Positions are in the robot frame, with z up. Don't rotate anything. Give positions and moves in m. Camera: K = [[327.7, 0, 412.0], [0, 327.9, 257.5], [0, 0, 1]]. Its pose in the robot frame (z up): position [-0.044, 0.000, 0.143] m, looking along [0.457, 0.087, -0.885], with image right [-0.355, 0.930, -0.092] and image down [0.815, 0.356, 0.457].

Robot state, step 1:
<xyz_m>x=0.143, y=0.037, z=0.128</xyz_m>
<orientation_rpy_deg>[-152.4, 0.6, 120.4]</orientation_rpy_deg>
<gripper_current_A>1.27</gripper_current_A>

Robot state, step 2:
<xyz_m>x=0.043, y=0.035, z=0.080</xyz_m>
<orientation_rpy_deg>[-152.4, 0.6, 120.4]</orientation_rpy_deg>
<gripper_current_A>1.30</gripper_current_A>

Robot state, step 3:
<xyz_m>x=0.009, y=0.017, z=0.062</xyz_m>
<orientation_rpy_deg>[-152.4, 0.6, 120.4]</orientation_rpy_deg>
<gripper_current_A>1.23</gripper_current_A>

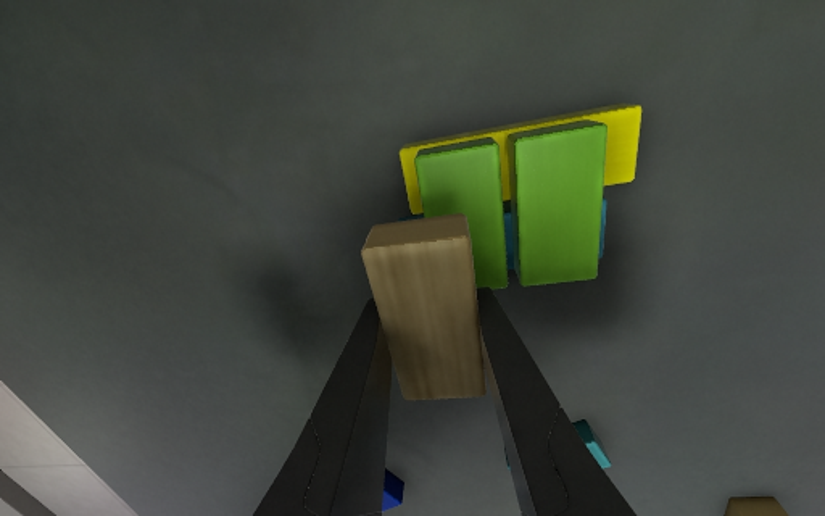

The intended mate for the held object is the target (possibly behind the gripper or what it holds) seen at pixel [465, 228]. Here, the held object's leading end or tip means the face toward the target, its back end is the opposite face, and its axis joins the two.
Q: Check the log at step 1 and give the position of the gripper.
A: x=0.143, y=0.037, z=0.128
